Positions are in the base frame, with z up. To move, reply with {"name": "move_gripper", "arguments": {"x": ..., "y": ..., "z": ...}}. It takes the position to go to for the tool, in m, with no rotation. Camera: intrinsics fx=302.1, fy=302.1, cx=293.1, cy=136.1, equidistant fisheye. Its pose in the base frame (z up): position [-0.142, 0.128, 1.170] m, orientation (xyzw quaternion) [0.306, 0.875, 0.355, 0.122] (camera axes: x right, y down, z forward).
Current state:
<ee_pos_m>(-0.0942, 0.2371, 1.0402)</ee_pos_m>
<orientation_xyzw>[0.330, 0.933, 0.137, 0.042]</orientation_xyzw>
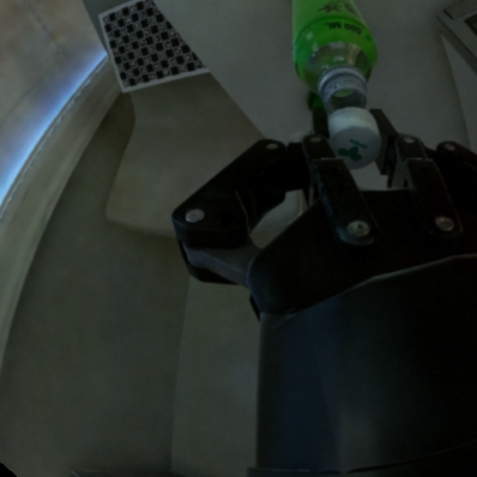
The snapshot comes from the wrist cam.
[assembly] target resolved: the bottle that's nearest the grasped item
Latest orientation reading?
[0.330, 0.933, 0.137, 0.042]
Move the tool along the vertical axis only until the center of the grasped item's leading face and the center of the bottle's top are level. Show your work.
Now at (-0.0942, 0.2371, 1.0402)
Move by (0.0000, 0.0000, -0.0261)
x: -0.0942 + 0.0000 = -0.0942
y: 0.2371 + 0.0000 = 0.2371
z: 1.0402 - 0.0261 = 1.0141
Final answer: {"name": "move_gripper", "arguments": {"x": -0.0942, "y": 0.2371, "z": 1.0141}}
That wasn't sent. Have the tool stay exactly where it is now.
{"name": "move_gripper", "arguments": {"x": -0.0942, "y": 0.2371, "z": 1.0402}}
